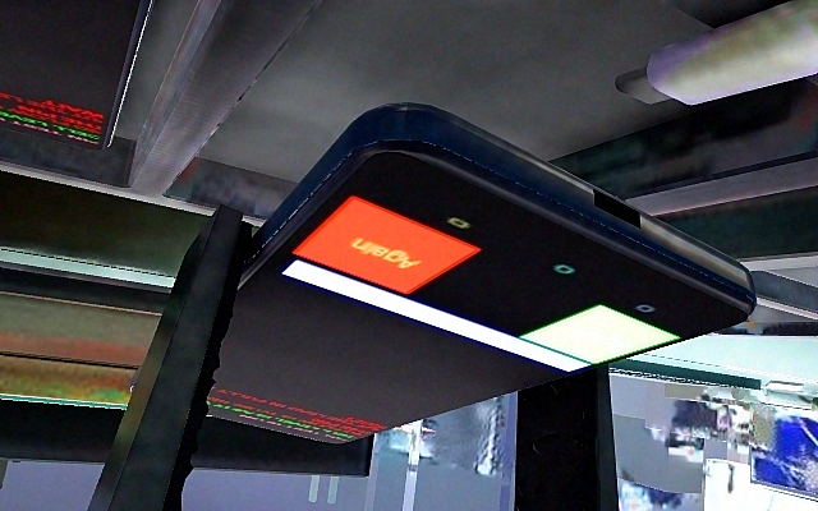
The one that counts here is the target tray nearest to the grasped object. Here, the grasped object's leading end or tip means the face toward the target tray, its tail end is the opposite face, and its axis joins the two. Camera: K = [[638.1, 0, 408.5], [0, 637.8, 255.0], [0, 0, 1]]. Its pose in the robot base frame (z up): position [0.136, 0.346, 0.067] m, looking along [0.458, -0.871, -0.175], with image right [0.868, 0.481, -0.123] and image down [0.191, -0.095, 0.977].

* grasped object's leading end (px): [354, 334]
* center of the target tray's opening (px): [403, 177]
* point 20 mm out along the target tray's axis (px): [392, 256]
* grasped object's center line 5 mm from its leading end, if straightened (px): [351, 355]
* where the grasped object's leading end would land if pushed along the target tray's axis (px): [376, 175]

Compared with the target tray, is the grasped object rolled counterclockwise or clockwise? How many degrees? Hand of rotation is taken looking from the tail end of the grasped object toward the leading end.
clockwise, 1°

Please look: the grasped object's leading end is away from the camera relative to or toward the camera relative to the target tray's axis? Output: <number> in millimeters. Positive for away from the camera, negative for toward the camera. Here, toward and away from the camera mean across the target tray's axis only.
1

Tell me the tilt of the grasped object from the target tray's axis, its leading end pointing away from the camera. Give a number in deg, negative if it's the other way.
18

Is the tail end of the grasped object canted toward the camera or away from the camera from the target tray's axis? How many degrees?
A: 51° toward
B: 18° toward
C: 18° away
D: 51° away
B

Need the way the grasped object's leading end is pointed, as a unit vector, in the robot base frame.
[0.14, -0.28, -0.95]

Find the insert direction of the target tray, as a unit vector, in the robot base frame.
[0.00, 0.00, -1.00]

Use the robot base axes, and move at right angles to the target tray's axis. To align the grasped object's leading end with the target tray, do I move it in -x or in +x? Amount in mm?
+x, 5 mm

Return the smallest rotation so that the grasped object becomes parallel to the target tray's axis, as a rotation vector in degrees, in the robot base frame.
[16, 8, 0]

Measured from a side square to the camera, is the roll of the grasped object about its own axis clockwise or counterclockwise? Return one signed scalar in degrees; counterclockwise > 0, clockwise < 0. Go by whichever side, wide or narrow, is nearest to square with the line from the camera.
-24
